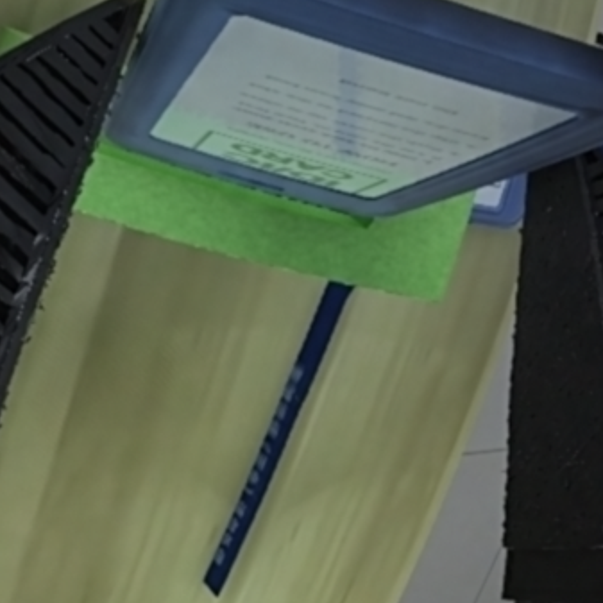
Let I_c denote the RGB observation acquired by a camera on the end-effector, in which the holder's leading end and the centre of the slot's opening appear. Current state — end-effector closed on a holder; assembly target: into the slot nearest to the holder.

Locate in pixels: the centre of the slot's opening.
(231, 170)
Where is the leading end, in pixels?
(244, 175)
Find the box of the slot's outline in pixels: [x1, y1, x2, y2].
[70, 100, 383, 230]
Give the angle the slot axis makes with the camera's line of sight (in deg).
13 degrees
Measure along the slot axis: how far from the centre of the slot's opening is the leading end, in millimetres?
Hard to tell from nearly end-on: probably 1 to 23 mm. A look from the side would settle it.
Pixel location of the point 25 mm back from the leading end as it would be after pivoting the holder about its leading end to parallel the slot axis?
(264, 197)
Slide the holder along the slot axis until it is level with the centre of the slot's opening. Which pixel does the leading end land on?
(242, 172)
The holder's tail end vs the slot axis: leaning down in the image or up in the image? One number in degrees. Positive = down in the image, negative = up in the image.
-19
